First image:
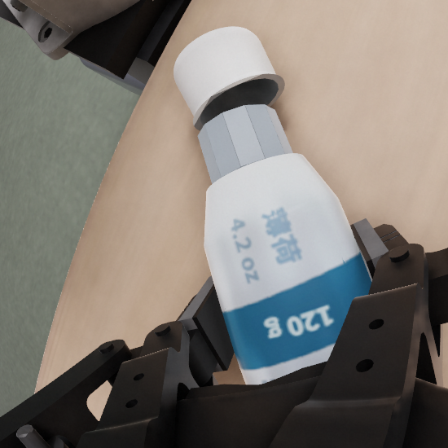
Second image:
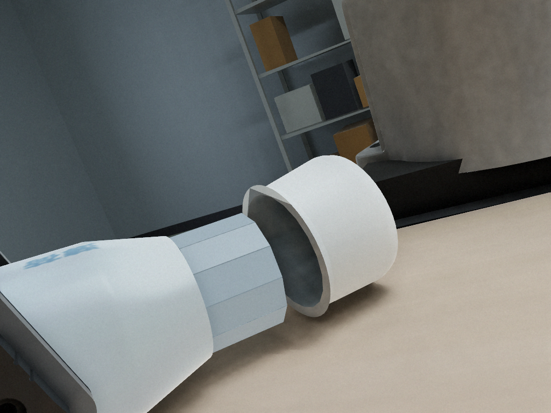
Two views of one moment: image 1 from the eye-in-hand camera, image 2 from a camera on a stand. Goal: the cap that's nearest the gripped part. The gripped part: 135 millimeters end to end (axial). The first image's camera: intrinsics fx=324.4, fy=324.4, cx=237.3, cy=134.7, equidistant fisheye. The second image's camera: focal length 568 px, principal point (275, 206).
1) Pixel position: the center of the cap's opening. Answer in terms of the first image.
(240, 105)
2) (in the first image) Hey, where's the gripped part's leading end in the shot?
(237, 127)
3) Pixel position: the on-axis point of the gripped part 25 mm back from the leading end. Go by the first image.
(258, 184)
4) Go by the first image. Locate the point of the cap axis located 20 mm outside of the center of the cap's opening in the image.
(262, 149)
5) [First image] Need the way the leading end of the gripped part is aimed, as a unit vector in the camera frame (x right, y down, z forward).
[-0.31, -0.86, 0.41]
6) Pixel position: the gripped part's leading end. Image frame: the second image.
(258, 268)
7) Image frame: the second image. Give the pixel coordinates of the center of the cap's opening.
(282, 251)
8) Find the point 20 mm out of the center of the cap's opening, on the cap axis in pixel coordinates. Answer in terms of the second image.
(221, 285)
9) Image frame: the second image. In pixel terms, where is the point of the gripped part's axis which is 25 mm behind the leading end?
(173, 300)
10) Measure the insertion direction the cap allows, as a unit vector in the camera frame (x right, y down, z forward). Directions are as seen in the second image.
[0.80, -0.40, 0.44]
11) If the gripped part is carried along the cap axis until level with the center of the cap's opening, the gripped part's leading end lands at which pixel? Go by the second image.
(276, 258)
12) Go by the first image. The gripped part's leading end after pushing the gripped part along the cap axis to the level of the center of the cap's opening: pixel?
(230, 113)
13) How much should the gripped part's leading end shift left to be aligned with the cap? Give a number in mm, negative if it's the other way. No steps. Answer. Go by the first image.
-4.8
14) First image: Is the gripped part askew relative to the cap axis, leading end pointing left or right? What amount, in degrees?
6° right
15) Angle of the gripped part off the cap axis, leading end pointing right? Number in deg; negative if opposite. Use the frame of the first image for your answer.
+6
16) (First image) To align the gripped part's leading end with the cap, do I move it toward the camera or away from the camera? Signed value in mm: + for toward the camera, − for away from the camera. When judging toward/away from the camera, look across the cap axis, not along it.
+3.2
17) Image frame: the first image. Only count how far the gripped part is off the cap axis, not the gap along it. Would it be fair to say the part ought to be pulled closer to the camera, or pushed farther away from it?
pulled
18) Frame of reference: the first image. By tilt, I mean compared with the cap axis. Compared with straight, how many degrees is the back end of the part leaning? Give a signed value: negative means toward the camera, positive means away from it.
-5°
